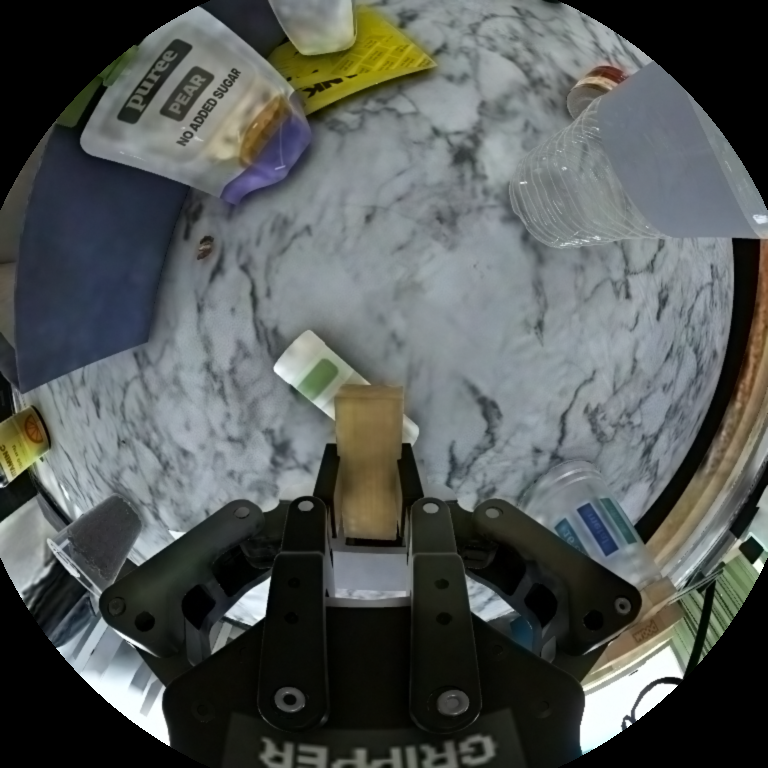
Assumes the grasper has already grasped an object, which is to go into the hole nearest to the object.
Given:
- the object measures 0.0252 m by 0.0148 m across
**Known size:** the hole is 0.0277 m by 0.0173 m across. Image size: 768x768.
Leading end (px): x=371, y=528
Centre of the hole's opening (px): x=377, y=532
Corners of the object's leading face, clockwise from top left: x=348, y=517, x=396, y=519, x=396, y=540, x=344, y=537
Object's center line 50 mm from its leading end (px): x=370, y=446
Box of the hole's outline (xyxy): [348, 520, 405, 545]
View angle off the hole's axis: 41 degrees
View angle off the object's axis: 42 degrees
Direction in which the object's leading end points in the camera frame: [-0.02, 0.94, 0.33]
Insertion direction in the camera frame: [-0.01, 0.94, 0.33]
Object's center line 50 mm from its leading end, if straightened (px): x=369, y=446
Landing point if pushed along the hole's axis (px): x=371, y=532
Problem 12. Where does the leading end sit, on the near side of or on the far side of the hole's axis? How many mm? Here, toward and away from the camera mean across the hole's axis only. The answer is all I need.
Far side, 0.1 mm
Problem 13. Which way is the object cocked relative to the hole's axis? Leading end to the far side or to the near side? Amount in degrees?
0 degrees
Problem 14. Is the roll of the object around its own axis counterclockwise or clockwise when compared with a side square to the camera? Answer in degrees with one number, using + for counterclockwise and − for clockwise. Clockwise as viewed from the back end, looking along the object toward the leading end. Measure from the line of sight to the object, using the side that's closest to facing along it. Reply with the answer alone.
-5
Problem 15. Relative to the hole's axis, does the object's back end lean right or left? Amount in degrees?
Right, 1 degree
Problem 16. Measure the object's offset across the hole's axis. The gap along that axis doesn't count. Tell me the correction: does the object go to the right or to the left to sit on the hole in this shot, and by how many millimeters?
To the right, 3.1 millimeters
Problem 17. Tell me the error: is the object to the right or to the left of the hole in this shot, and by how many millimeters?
To the left, 3.1 millimeters
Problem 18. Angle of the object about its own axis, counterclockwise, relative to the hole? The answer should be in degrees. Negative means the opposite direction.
-1
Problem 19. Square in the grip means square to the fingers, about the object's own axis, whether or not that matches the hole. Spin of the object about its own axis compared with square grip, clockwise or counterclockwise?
Clockwise
